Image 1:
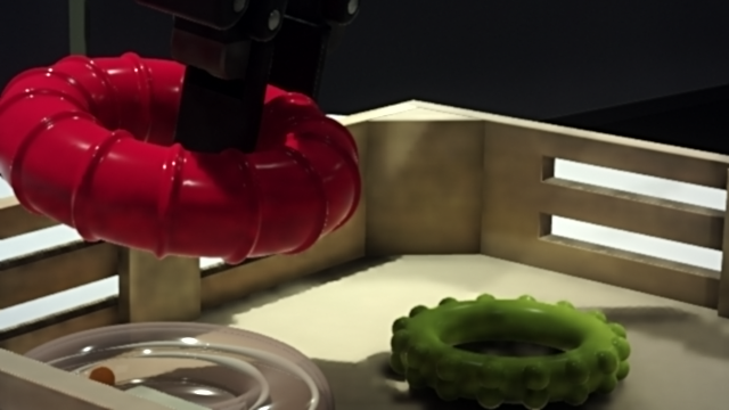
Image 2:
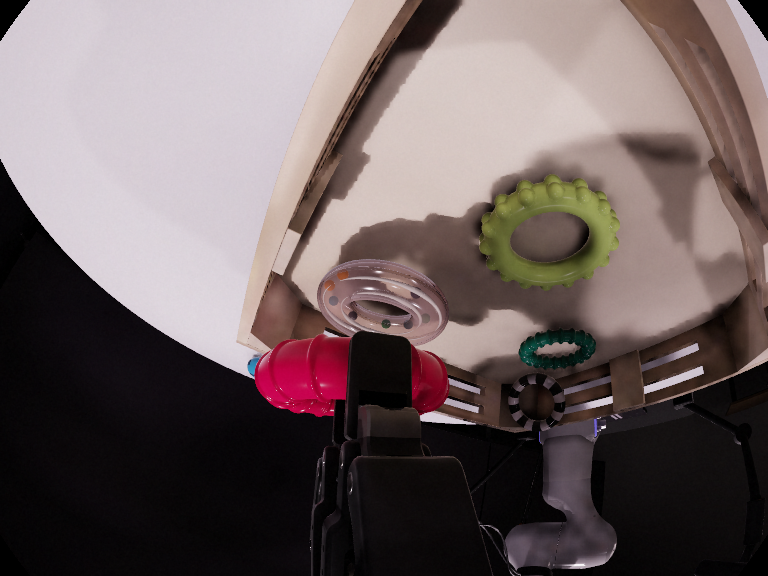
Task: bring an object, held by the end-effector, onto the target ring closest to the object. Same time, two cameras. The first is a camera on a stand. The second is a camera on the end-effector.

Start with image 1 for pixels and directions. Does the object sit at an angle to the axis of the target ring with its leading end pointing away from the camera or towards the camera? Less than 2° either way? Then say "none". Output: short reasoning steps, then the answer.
If it were straight, the object would be seen about 75° from end-on
It's seen about 68° from end-on
Its tail end leans 75 - 68 = 7° towards the camera, so its leading end points away from the camera
Final answer: Away
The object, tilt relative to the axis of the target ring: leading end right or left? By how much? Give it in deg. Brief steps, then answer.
Leading end at (169, 202)
20 mm back along its center line: (181, 128)
If it were straight, that would be at (168, 125)
The difference has a component of 12.6 px right
At about 4.01 px/mm, that's 12.6 / 4.01 = 3.1 mm
Its tail end leans asin(3.1 / 20) = 9° that way, so its leading end points left
Final answer: Left, 9°
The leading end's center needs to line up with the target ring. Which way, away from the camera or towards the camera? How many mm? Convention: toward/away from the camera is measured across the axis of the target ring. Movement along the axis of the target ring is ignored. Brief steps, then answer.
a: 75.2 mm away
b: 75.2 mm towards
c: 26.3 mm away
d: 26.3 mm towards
Image 1: leading end at (169, 202), target ring at (161, 365)
Image 2: leading end at (353, 359), target ring at (378, 324)
Let g be the gap along the axis, d the offset away from image 1's camera, and s the offset to the right in image 1
s ≈ 2.4 mm
In image 1 it looks 41.4 mm out along the axis: 0.94 g + 0.34 d = 41.4
In image 2 it looks 20.1 mm out along the axis: 0.9 g - 0.4 d - 0.18 s = 20.1
Solving: g = 34.5 mm, d = 26.3 mm
Final answer: d
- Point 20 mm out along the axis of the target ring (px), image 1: (160, 287)
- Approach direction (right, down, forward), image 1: [-0.02, 0.97, 0.26]
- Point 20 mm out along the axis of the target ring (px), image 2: (371, 353)
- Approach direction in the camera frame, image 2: [0.19, -0.82, 0.54]
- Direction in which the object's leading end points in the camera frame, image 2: [0.01, -0.87, 0.49]
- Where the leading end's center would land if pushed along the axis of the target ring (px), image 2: (368, 301)
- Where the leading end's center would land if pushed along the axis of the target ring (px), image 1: (170, 330)
